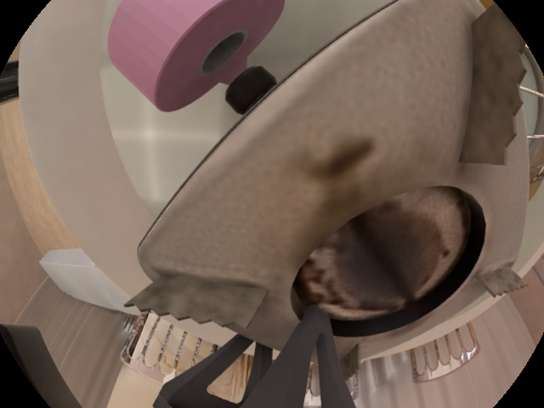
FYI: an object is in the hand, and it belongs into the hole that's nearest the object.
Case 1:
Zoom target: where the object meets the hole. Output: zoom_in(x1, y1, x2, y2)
zoom_in(150, 10, 390, 250)
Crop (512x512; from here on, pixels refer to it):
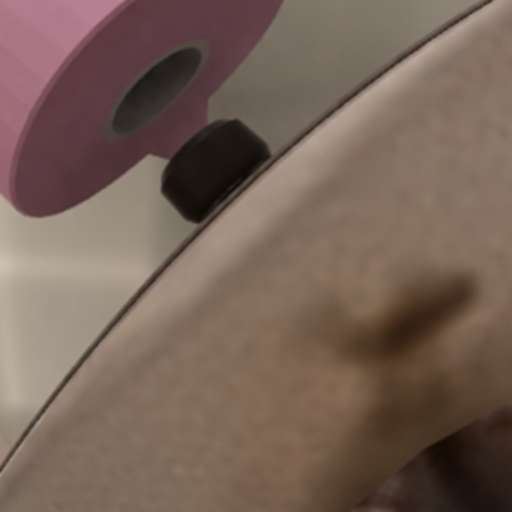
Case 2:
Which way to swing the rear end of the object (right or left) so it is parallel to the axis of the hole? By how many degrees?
0°
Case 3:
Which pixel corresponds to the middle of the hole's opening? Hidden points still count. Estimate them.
(157, 91)
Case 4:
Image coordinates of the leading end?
(192, 149)
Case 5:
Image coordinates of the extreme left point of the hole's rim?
(115, 133)
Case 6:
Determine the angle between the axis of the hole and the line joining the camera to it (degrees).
70
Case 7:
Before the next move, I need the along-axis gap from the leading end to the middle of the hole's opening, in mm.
13.5
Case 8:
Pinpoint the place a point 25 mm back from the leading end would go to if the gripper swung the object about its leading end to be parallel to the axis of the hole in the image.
(285, 242)
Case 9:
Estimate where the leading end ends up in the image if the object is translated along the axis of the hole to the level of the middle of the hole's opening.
(143, 104)
